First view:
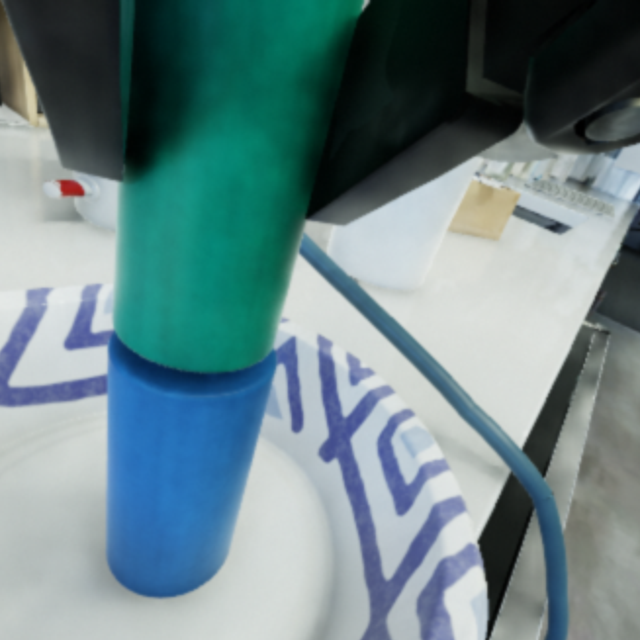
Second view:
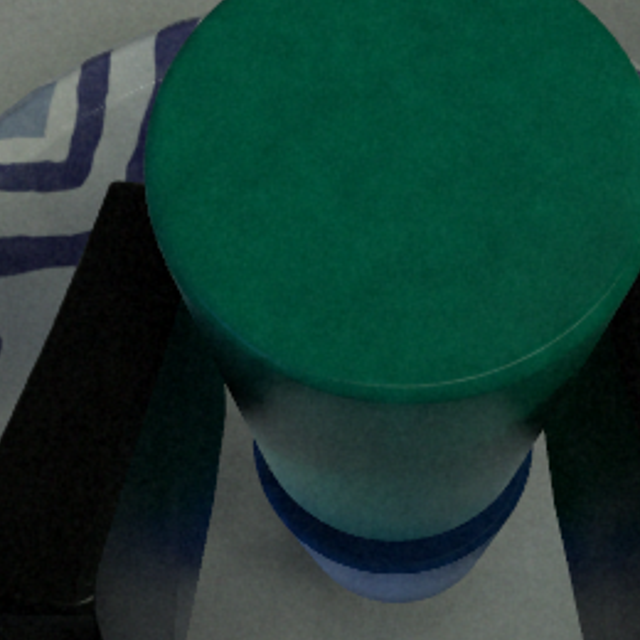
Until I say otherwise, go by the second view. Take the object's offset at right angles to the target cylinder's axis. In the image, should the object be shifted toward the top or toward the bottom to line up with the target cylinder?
Toward the bottom
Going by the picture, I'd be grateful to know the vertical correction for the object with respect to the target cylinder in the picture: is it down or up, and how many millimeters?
Down, 2.6 mm
